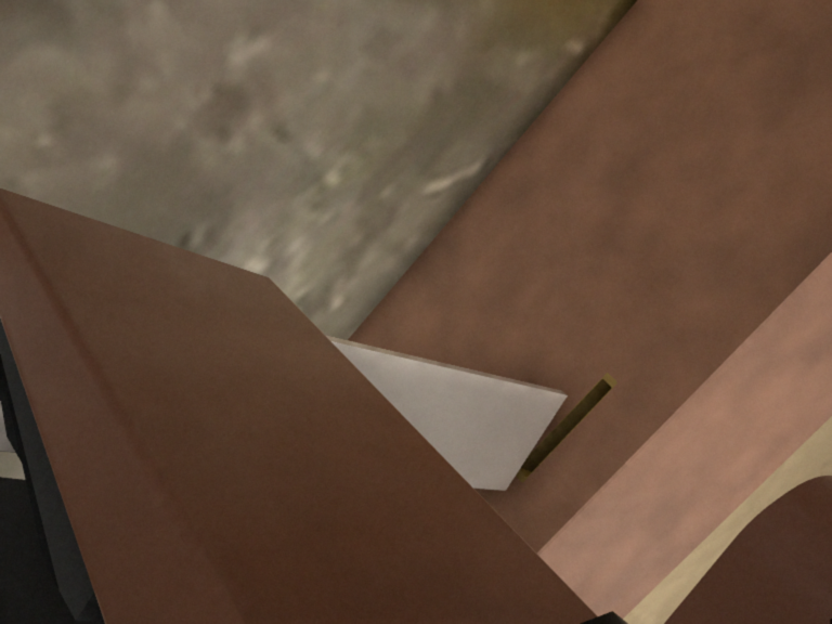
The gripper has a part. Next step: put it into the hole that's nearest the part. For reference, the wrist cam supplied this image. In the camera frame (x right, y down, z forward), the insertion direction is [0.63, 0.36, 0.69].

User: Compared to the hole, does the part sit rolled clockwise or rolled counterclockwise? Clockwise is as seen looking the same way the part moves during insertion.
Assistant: counterclockwise
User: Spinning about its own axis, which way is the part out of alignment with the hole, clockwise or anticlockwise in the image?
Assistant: It's out anticlockwise.
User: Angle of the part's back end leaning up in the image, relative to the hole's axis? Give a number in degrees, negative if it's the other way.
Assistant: -8
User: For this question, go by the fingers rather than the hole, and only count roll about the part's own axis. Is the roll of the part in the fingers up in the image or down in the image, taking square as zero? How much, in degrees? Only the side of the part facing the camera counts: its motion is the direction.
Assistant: 3° up
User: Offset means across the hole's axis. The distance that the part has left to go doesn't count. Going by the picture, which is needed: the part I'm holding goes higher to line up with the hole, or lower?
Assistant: higher
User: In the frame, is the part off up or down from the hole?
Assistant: down
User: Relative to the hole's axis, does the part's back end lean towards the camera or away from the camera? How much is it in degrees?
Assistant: 3° towards
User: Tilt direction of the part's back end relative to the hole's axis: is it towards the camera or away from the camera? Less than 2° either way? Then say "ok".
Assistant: towards
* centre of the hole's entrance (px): (564, 428)
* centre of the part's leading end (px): (534, 441)
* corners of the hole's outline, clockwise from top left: (602, 378), (612, 387), (526, 477), (518, 467)
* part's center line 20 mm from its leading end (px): (455, 426)
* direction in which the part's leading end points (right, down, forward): [0.65, 0.21, 0.73]
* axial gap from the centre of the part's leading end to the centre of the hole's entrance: 7.0 mm
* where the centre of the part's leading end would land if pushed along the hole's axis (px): (557, 452)
